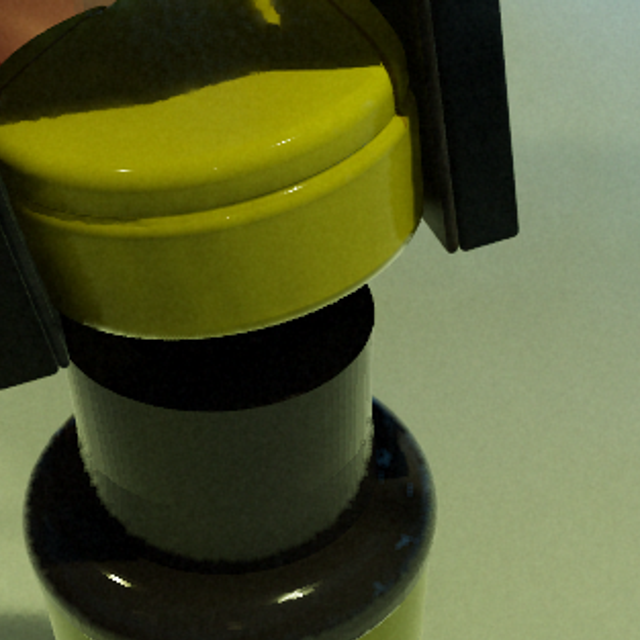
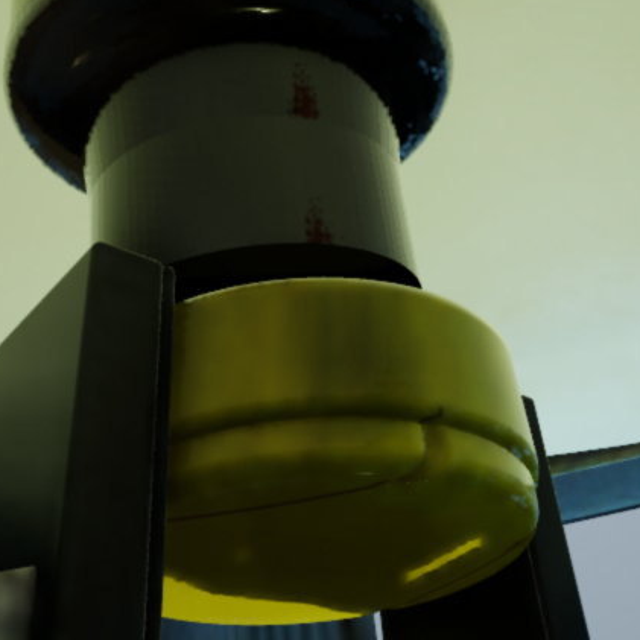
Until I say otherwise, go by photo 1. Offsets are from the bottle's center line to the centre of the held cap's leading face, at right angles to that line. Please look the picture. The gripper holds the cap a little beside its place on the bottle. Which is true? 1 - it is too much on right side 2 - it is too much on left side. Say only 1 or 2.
1
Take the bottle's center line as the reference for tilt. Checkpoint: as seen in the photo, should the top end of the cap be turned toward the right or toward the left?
right
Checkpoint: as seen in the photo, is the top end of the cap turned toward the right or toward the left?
left
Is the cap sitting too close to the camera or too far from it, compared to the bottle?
Too far
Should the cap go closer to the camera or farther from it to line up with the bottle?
Closer
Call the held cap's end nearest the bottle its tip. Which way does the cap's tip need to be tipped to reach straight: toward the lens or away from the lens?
Away from the lens, by 3°.
